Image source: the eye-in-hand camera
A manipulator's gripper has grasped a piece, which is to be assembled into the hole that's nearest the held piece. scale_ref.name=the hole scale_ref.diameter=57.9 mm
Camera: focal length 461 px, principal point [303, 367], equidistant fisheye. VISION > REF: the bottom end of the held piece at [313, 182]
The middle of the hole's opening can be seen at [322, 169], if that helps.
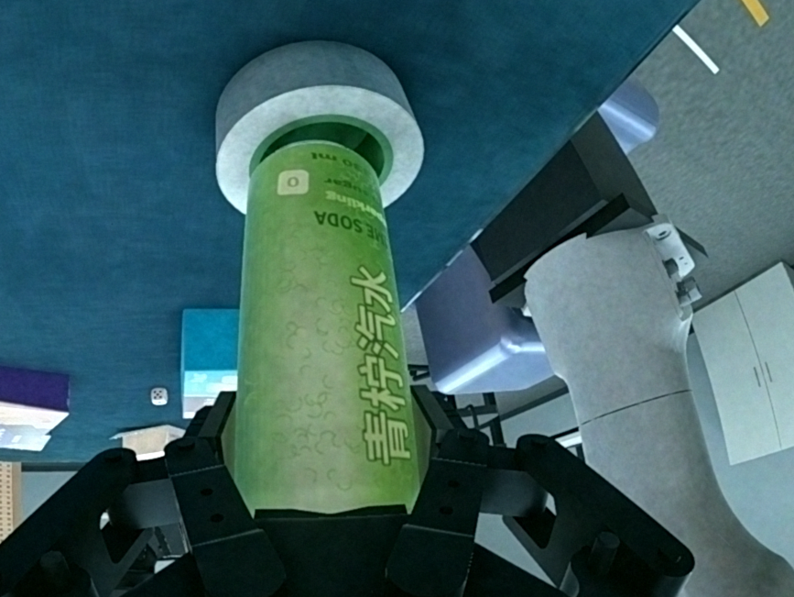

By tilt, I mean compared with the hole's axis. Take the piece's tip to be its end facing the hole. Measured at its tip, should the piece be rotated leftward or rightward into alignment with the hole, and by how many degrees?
Leftward, 5°

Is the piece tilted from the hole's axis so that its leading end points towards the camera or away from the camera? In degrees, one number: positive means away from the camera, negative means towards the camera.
6

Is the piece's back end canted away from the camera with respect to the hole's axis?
No

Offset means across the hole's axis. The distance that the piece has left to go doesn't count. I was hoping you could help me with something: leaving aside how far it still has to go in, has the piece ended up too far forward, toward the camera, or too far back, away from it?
forward

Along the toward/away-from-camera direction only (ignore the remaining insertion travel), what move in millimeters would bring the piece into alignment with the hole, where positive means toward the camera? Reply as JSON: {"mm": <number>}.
{"mm": -3}
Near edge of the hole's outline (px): [313, 123]
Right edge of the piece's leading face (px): [370, 176]
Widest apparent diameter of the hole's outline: 127 px
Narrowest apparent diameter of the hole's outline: 84 px
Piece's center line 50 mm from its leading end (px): [317, 273]
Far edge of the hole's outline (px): [328, 206]
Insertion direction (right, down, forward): [-0.12, -0.94, 0.32]
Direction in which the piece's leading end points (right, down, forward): [-0.02, -0.91, 0.41]
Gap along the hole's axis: 10 mm
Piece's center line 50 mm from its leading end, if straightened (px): [329, 279]
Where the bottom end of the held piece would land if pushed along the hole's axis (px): [310, 166]
